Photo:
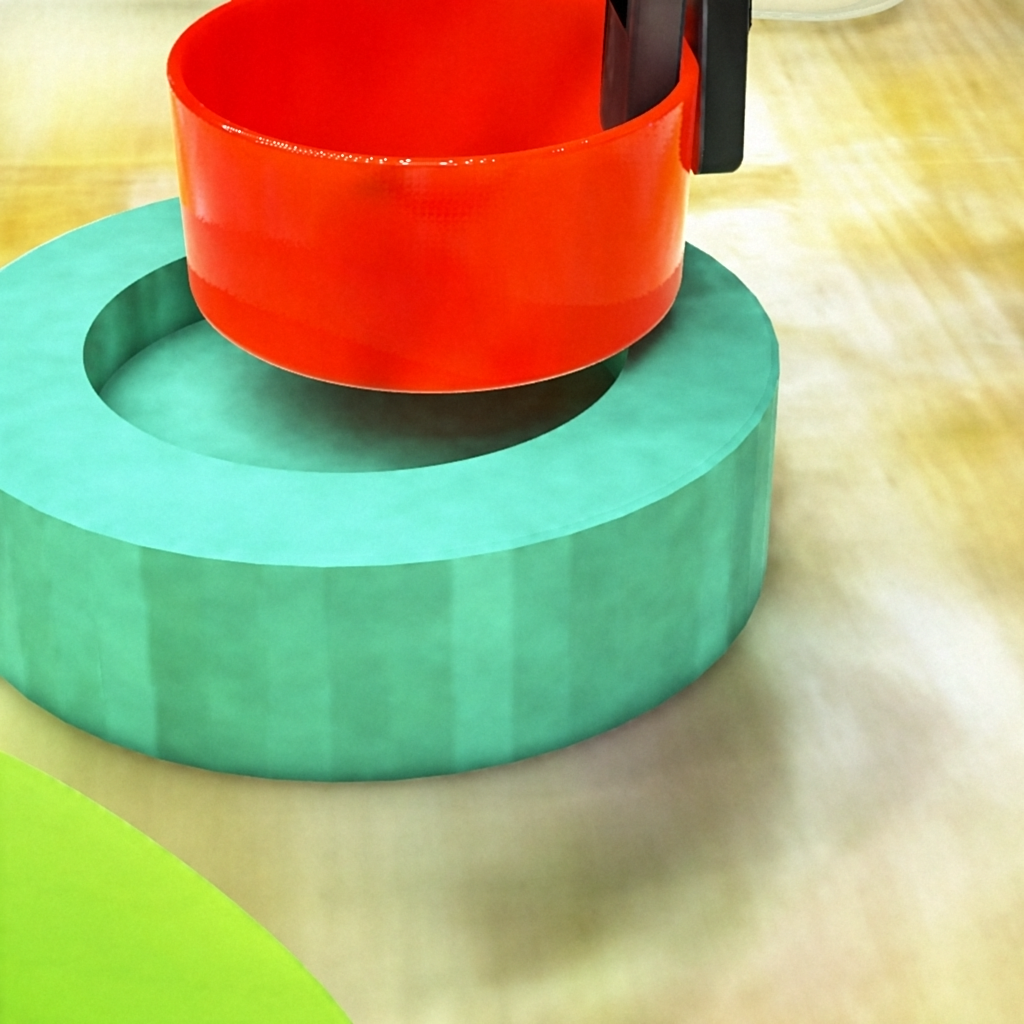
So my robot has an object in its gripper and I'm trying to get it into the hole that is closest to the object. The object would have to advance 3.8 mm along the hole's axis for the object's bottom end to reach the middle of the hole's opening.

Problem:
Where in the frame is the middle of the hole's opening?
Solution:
[357, 337]
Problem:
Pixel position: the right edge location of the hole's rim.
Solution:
[627, 331]
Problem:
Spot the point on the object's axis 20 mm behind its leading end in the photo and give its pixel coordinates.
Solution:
[434, 151]
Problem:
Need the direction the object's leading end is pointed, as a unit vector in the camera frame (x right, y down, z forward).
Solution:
[0.00, 0.84, 0.54]
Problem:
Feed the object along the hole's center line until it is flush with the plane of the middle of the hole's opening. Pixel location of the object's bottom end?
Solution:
[436, 302]
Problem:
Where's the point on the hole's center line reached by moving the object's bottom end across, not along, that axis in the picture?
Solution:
[356, 312]
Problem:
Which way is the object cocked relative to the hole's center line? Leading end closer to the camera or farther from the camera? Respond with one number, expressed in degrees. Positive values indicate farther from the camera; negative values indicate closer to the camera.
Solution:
1.5
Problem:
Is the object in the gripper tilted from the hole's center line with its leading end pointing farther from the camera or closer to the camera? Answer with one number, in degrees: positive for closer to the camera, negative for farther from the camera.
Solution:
-1.5
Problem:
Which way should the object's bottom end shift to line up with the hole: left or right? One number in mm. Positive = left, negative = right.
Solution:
11.6
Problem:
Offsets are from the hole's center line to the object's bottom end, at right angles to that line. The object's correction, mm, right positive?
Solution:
-11.6 mm
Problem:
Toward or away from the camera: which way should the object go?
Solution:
Toward the camera
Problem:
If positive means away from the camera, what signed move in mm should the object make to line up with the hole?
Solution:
-10.8 mm
